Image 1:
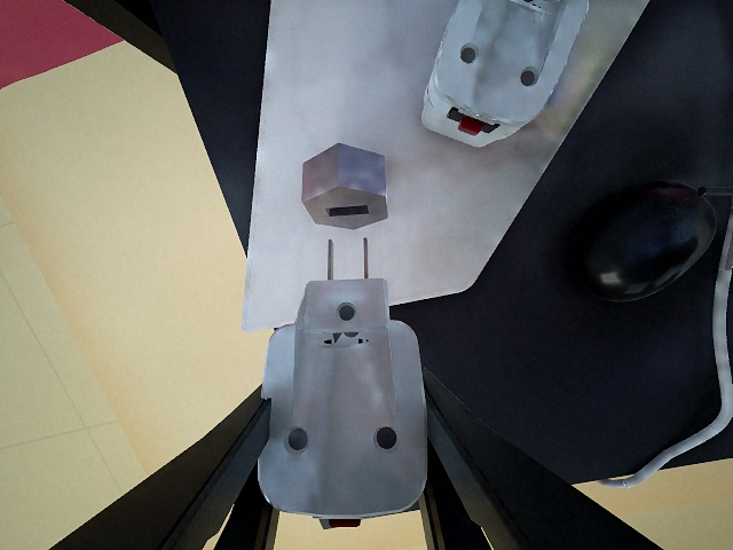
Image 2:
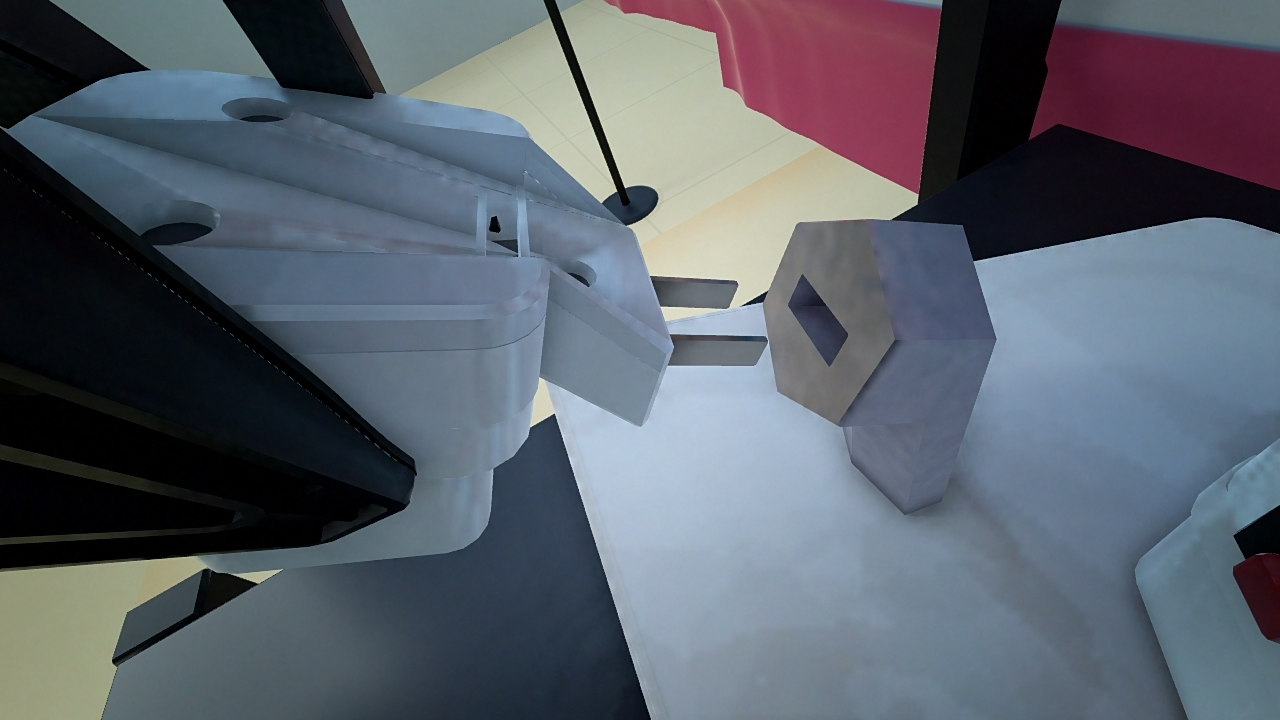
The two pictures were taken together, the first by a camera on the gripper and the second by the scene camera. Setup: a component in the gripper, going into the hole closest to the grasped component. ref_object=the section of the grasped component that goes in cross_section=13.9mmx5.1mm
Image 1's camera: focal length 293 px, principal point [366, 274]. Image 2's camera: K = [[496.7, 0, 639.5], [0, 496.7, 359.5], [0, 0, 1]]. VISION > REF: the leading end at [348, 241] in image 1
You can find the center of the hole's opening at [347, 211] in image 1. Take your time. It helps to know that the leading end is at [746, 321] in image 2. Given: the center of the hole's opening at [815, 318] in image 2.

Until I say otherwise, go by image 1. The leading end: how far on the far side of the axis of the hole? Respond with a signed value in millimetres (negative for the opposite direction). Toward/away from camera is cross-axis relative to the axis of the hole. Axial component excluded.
0.5
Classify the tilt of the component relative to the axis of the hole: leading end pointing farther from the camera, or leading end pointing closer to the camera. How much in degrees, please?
2° farther
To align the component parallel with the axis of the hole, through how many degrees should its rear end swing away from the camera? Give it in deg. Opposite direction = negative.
2
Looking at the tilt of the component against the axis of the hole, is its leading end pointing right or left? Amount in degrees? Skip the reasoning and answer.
0°
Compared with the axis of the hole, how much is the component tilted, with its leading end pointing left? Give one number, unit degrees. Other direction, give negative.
0
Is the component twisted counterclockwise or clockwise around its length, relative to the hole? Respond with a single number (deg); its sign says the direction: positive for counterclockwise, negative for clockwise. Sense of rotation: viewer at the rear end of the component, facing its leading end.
-3
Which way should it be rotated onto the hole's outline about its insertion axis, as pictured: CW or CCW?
CCW
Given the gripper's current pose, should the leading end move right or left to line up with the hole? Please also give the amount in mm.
0.2 mm left
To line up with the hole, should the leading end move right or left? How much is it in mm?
0.2 mm left
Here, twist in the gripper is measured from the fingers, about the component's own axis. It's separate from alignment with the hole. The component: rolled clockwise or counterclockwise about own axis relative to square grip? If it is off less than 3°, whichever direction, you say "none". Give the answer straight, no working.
Counterclockwise
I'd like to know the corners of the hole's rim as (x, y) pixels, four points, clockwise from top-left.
[325, 208], [367, 205], [368, 213], [329, 216]
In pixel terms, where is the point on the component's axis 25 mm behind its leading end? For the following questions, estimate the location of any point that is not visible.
[348, 309]
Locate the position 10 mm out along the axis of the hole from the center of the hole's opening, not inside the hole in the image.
[347, 235]
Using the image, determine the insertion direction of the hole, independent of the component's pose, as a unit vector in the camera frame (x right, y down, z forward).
[-0.03, -0.96, 0.27]
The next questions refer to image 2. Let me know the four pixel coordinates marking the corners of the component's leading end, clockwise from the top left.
[737, 279], [769, 341], [756, 366], [726, 304]
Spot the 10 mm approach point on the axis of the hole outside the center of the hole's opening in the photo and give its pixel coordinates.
[757, 318]
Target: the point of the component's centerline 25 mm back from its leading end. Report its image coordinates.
[582, 316]
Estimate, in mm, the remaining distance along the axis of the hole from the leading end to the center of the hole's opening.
11.8 mm
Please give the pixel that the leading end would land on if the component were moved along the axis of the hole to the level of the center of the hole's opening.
[814, 321]
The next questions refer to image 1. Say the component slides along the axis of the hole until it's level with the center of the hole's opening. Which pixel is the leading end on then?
[348, 211]
